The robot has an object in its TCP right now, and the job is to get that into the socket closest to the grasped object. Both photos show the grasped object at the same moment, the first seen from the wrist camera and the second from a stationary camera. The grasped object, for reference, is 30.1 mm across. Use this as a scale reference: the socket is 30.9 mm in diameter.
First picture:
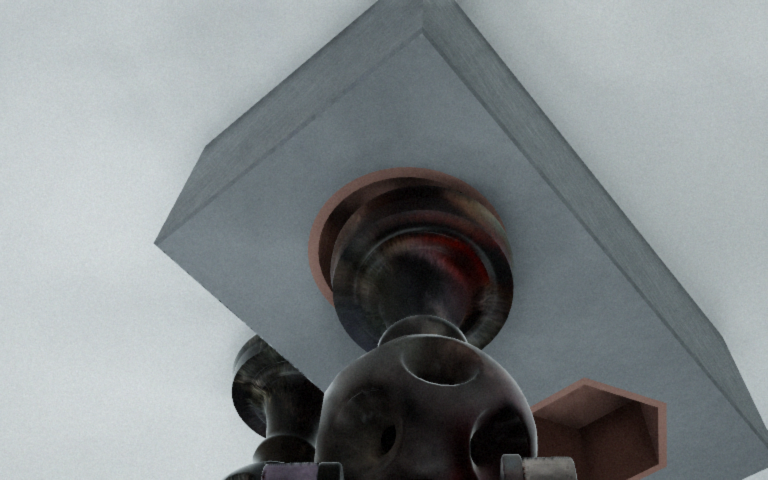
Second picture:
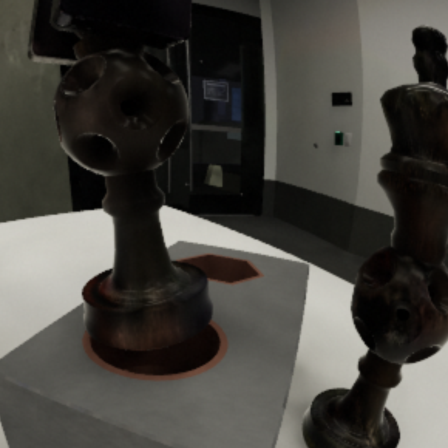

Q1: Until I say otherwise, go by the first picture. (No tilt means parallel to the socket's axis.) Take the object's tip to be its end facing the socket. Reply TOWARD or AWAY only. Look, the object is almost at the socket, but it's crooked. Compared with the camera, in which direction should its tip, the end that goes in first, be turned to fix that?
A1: TOWARD
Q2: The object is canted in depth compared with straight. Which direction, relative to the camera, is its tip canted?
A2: Away from the camera
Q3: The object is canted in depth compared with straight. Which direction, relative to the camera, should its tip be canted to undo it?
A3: Toward the camera
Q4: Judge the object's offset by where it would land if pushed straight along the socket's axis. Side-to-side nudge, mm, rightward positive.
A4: -2 mm
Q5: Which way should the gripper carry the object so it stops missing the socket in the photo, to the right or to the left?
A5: It should carry it to the left.
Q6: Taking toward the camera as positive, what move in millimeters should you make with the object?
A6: -1 mm
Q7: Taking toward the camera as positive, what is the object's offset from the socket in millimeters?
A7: 1 mm
